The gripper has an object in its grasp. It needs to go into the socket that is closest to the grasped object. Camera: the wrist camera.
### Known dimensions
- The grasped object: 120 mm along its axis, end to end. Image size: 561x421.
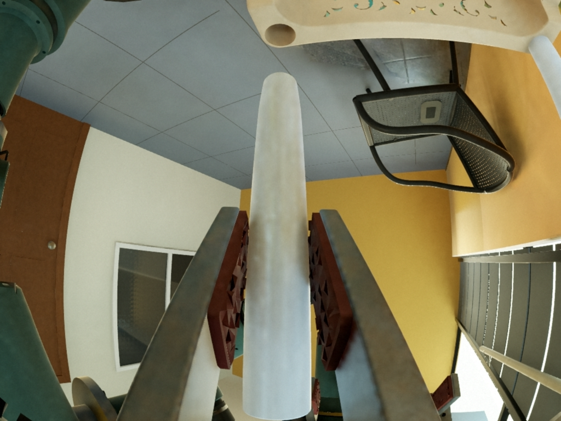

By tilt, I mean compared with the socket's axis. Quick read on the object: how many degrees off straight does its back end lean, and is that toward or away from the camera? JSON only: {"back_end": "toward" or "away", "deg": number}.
{"back_end": "toward", "deg": 15}
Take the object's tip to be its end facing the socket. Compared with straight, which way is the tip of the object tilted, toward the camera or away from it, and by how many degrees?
Away from the camera, 15°
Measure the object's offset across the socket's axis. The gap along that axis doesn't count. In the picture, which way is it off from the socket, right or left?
right
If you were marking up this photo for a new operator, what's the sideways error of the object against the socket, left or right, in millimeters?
Right, 1.7 mm
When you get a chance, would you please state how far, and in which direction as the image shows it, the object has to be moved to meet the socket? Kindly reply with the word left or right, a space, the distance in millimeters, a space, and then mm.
left 1.7 mm
